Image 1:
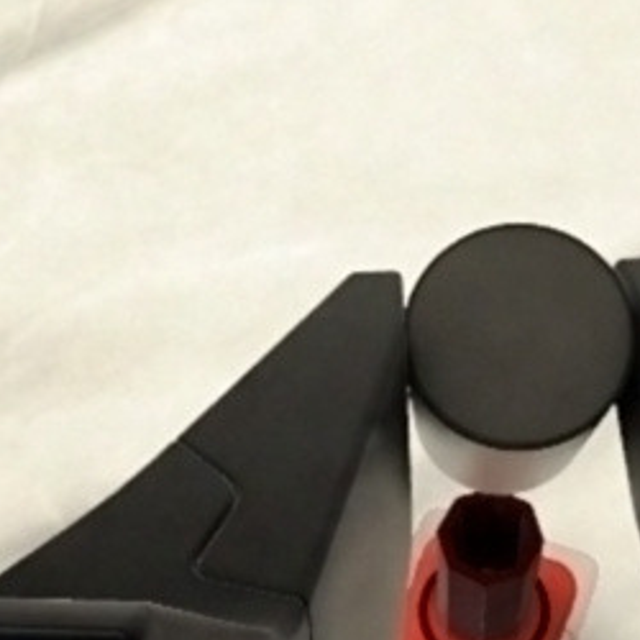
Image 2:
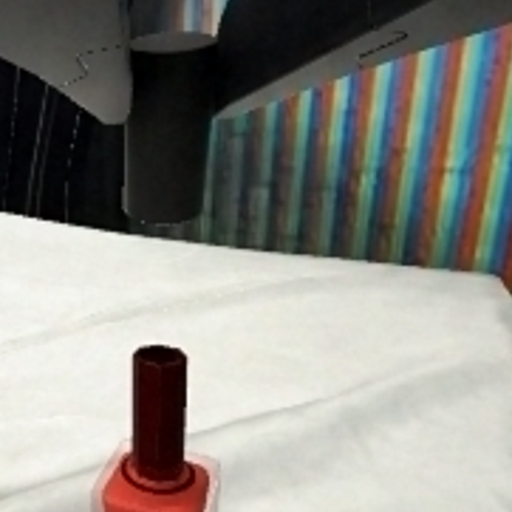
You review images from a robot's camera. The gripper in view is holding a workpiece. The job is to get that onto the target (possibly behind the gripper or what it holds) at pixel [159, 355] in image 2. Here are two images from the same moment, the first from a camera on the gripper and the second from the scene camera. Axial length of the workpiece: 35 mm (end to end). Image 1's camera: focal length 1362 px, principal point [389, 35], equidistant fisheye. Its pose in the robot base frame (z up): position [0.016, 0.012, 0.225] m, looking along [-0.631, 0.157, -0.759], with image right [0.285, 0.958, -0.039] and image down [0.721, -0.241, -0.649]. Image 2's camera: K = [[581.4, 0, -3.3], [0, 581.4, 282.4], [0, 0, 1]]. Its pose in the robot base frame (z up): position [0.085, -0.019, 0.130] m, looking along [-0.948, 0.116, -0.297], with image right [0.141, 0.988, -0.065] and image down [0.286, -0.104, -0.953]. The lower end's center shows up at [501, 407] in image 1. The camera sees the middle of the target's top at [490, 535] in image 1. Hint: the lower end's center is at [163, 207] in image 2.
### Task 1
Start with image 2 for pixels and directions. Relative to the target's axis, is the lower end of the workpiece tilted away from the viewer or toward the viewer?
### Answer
Away
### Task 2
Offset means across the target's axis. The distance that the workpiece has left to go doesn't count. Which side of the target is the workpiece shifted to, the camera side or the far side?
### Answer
The far side, 0.6 mm.
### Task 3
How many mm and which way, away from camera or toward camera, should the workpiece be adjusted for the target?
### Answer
0.6 mm toward the camera.
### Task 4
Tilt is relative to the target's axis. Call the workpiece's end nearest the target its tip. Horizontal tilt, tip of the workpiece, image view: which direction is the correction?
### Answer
Right
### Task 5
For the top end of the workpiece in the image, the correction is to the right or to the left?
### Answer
left
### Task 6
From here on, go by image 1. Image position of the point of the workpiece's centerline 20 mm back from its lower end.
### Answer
[511, 370]
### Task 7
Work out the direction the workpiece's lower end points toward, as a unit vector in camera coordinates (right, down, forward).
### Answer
[0.04, 0.41, 0.91]
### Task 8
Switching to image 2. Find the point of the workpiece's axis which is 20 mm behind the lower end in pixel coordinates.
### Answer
[167, 117]
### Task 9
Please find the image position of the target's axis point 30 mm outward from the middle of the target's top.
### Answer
[161, 231]
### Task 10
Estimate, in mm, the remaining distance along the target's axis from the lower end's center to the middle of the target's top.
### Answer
35.1 mm
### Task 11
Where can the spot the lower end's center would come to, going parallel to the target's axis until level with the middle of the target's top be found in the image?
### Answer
[160, 354]
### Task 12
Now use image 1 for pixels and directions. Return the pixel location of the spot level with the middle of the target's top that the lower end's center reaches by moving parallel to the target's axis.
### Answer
[491, 531]
